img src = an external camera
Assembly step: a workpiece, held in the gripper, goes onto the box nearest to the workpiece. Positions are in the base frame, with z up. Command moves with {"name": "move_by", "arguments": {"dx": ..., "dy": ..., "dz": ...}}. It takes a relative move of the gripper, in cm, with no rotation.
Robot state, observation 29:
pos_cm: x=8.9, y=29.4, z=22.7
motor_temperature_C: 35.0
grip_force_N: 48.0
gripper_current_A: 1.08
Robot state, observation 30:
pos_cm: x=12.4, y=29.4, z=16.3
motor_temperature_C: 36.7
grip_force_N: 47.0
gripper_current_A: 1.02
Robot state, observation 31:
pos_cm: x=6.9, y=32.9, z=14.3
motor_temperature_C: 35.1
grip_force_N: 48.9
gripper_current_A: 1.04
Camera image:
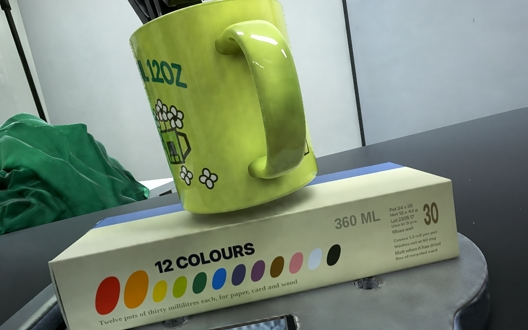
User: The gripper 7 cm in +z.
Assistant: {"name": "move_by", "arguments": {"dx": 0.0, "dy": 0.0, "dz": 7.0}}
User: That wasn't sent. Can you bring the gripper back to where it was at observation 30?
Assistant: {"name": "move_by", "arguments": {"dx": 5.5, "dy": -3.5, "dz": 2.0}}
